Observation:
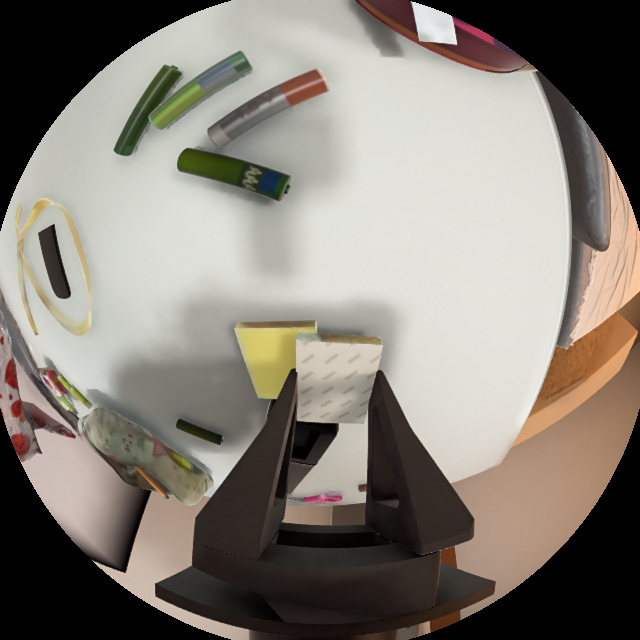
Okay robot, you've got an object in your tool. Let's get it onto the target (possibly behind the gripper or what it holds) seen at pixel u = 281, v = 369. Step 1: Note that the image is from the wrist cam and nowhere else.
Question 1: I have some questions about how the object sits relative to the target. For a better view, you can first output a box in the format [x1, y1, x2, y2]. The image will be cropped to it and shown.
[140, 170, 500, 530]
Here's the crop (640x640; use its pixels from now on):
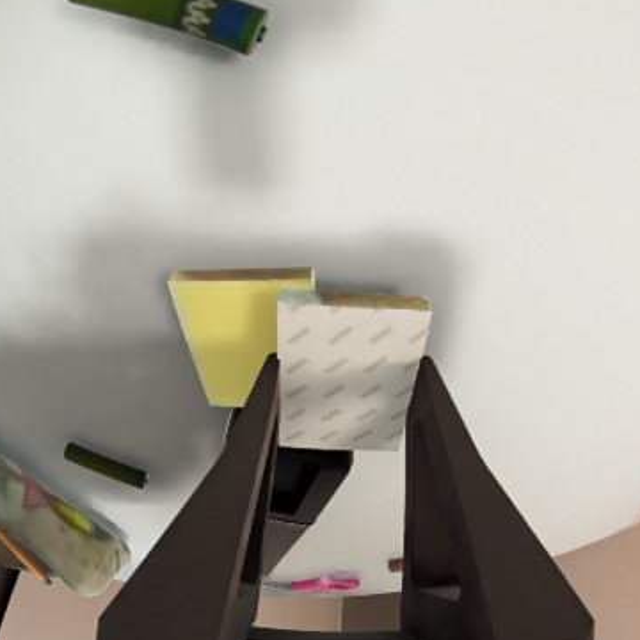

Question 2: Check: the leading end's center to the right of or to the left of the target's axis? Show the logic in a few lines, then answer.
Leading end at x=346, y=371, target at x=251, y=354
Gap along the axis ≈ 3.7 mm
Pushed straight on, it lands at x=346, y=362
Its miss has a component of 95.4 px to the right
Scale that way ≈ 3.55 px/mm
Offset = 95.4 / 3.55 = 26.9 mm
Answer: right

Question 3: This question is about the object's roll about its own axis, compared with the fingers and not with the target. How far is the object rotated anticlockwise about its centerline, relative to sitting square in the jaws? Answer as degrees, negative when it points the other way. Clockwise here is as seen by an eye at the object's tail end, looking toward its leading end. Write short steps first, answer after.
Across its leading end, its midline runs from x=280, y=367 to x=410, y=373
Square in the fingers, that would run from x=280, y=367 to x=410, y=374
So it's rolled about 1° anticlockwise
Answer: +1

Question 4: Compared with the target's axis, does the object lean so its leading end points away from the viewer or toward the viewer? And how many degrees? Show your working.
Leading end at x=346, y=371
10 mm back along its center line: x=346, y=396
If it were straight, that would be at x=346, y=399
The difference has a component of 3.4 px toward the viewer
At about 2.48 px/mm, that's 3.4 / 2.48 = 1.4 mm
Its tail end leans asin(1.4 / 10) = 8° that way, so its leading end points away from the viewer
Answer: away, 8°

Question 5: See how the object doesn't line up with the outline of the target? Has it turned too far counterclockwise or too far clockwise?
clockwise

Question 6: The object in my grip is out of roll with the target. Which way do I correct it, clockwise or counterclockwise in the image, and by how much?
Counterclockwise, by 6°.

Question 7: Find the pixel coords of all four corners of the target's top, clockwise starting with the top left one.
x=167, y=284, x=311, y=282, x=323, y=408, x=209, y=404

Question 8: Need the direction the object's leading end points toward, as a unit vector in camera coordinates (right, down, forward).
[0.03, -0.41, 0.91]
